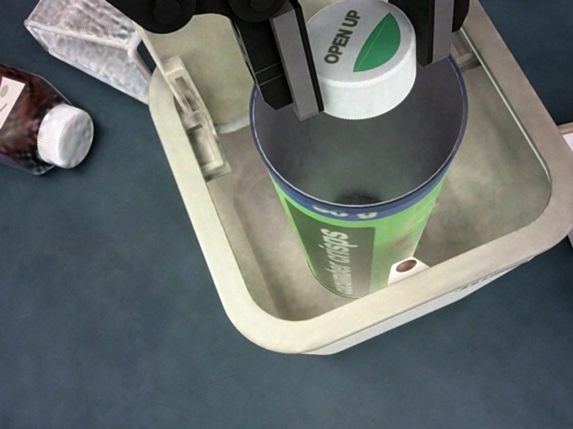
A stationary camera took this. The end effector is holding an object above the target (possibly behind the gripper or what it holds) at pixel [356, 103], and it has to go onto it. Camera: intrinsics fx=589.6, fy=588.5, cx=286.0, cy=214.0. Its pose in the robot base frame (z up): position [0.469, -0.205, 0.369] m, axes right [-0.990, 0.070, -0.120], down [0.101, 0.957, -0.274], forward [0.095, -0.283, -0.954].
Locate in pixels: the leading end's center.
(358, 74)
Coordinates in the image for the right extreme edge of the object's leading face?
(415, 69)
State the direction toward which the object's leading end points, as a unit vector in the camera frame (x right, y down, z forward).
[0.18, 0.45, 0.87]
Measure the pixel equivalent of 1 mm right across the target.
3.3
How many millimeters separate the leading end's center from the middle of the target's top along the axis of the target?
18.3 mm
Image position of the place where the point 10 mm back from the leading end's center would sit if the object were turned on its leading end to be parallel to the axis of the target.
(358, 55)
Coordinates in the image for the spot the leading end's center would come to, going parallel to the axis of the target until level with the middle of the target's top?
(359, 104)
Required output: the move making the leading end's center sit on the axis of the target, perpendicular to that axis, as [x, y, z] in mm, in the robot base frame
[0.8, -0.2, 0.0]
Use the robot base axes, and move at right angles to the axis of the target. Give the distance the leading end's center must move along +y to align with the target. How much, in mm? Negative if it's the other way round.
-0.2
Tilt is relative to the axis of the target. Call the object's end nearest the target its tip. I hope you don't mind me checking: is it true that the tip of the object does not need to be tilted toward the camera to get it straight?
Yes
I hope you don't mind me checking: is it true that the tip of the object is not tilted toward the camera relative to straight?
No
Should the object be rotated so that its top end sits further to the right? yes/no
yes
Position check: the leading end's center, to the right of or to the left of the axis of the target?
Right
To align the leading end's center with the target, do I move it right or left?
Left
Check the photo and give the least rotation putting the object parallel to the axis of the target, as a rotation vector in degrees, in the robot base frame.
[-11, -3, 0]
